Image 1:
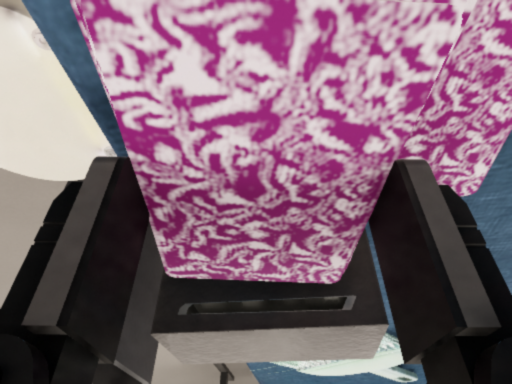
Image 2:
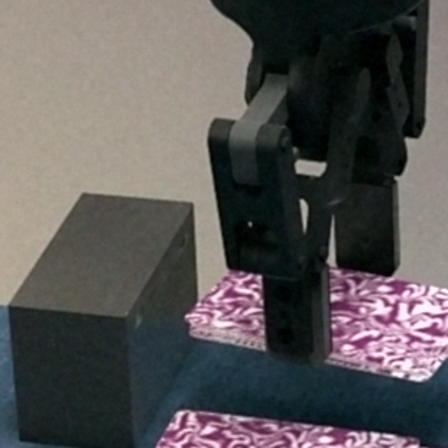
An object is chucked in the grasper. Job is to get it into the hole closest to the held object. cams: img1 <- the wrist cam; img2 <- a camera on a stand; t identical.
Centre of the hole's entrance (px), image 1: x=265, y=306
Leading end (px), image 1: x=257, y=277
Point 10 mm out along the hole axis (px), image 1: x=262, y=295
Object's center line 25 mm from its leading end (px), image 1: x=259, y=235
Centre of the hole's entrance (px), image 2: x=161, y=279
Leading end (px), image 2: x=213, y=289
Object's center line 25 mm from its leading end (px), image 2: x=278, y=302
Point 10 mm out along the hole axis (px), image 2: x=188, y=281
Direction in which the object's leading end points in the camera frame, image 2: [-0.88, -0.20, 0.44]
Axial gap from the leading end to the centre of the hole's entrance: 19 mm
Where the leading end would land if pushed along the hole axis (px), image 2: x=162, y=284
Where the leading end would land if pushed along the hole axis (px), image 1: x=264, y=300
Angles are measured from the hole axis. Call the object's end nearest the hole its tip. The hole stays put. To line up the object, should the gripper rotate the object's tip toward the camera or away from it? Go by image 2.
Rotate the tip 6.5° toward the camera.
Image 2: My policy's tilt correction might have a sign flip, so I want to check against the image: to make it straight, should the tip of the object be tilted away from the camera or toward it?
The tip should be tilted toward the camera.
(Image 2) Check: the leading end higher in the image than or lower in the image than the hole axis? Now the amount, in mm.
2 mm lower
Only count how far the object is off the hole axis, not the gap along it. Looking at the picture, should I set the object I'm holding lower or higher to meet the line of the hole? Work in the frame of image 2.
higher
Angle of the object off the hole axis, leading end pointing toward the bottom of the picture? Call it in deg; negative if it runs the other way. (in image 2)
-5.2
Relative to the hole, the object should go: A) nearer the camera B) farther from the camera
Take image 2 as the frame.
A
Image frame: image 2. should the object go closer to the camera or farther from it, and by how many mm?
closer to the camera, 2 mm
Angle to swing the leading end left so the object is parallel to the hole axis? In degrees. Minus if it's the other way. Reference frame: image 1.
-8.2
